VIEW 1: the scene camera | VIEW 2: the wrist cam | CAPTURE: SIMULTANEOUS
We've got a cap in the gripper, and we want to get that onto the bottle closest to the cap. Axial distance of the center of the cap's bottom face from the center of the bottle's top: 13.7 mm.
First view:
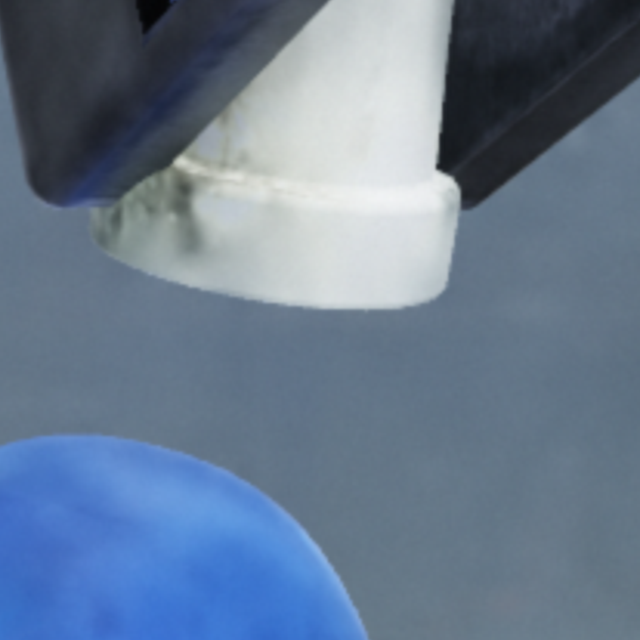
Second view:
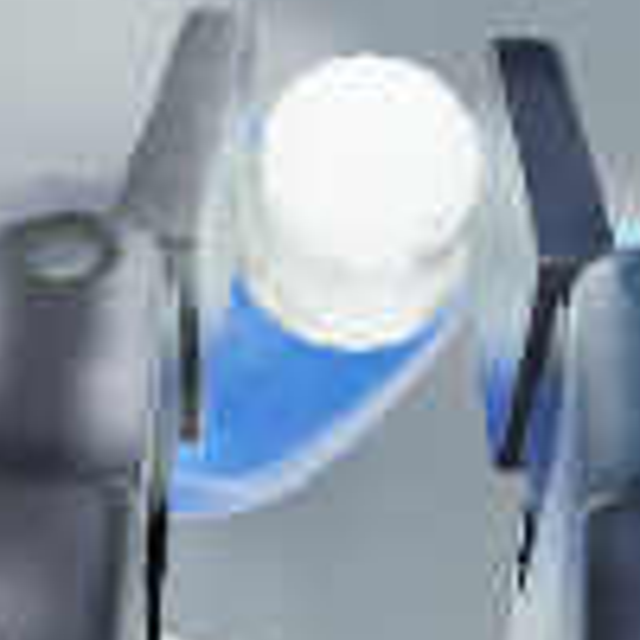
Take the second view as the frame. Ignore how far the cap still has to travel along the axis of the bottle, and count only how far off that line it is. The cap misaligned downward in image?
No
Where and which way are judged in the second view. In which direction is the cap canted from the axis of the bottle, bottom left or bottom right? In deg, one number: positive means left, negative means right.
-0.8
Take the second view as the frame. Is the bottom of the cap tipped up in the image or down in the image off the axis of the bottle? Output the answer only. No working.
Down
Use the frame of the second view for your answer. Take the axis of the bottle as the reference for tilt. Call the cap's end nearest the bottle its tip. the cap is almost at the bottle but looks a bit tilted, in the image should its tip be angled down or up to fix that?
its tip should be angled up.
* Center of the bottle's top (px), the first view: [115, 463]
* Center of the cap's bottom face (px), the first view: [266, 259]
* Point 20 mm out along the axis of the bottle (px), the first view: [169, 182]
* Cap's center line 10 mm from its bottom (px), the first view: [288, 121]
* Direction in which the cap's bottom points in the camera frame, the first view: [-0.15, 0.98, 0.16]
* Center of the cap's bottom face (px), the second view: [354, 230]
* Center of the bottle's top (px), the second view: [247, 278]
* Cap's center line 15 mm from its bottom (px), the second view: [363, 191]
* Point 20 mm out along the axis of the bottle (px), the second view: [244, 245]
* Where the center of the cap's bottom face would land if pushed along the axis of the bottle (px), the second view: [345, 253]
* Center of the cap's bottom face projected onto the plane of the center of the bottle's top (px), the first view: [230, 442]
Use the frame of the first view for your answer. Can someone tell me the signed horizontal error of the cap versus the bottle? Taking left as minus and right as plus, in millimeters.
+7.5 mm
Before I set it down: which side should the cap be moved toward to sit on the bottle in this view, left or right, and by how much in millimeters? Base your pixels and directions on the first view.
Left, 7.5 millimeters
